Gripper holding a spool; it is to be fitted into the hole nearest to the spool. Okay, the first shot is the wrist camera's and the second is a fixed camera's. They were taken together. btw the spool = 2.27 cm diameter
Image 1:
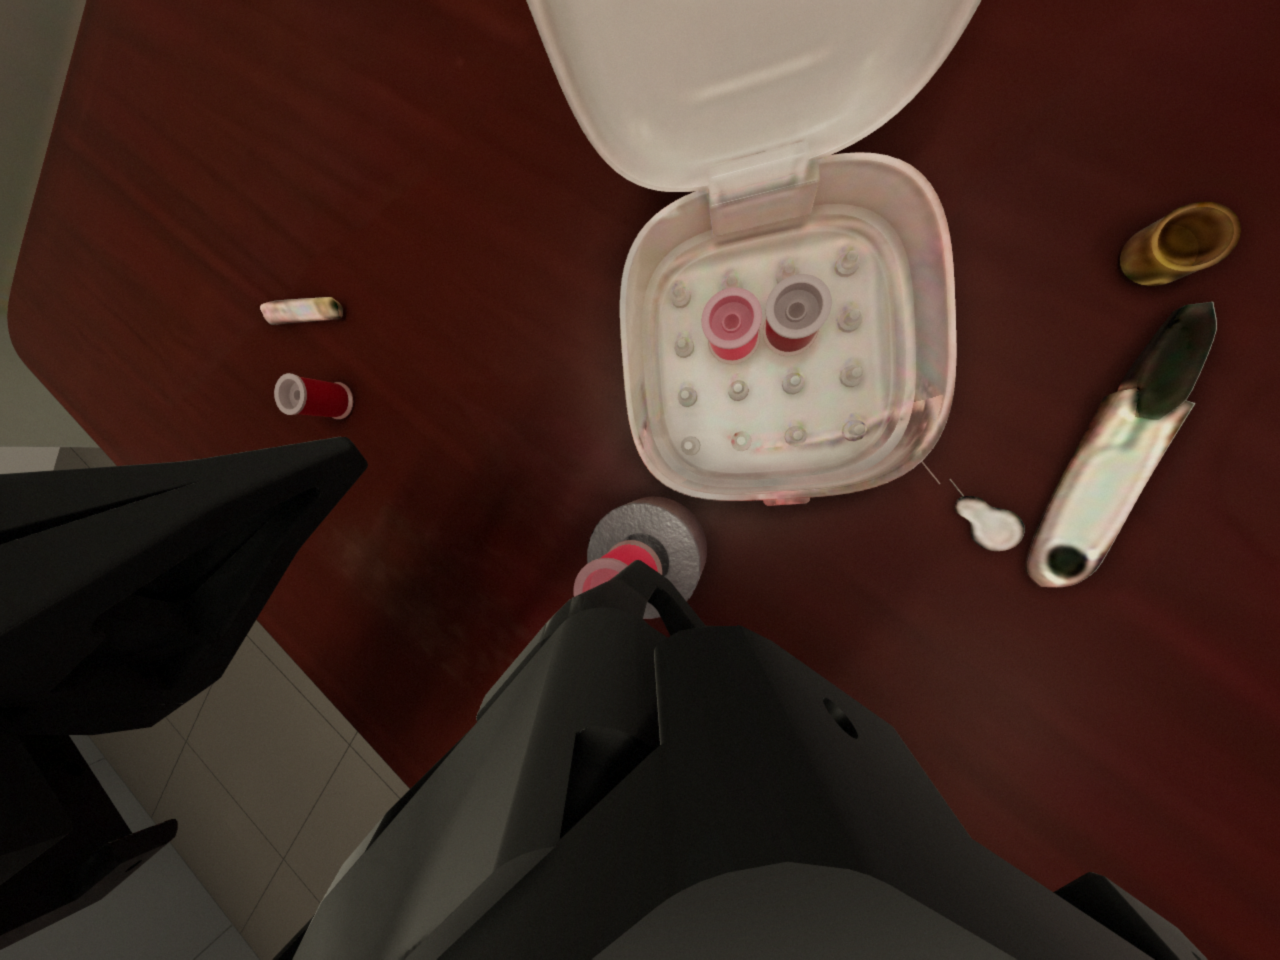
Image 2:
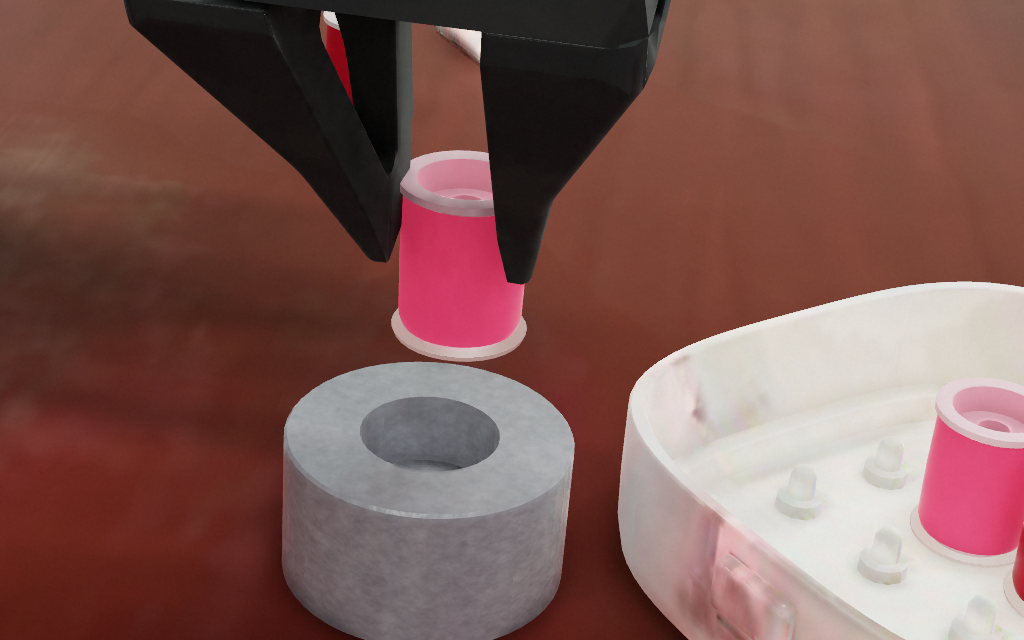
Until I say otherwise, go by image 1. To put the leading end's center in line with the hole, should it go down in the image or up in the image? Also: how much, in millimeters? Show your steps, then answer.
Leading end at (633, 569), hole at (641, 561)
Gap along the axis ≈ 21.5 mm
Pushed straight in, it lands at (647, 555)
Its miss has a component of 6.4 px up in the image
Scale that way ≈ 2.31 px/mm
Offset = 6.4 / 2.31 = 2.8 mm
=> Down, 2.8 mm
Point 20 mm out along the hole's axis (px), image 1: (627, 575)
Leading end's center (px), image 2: (458, 328)
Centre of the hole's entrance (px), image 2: (430, 432)
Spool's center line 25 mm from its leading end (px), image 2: (467, 193)
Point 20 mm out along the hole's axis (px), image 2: (436, 332)
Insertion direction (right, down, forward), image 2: [-0.07, 0.88, 0.47]
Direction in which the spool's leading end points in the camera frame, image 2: [-0.07, 0.88, 0.47]
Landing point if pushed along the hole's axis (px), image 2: (451, 437)
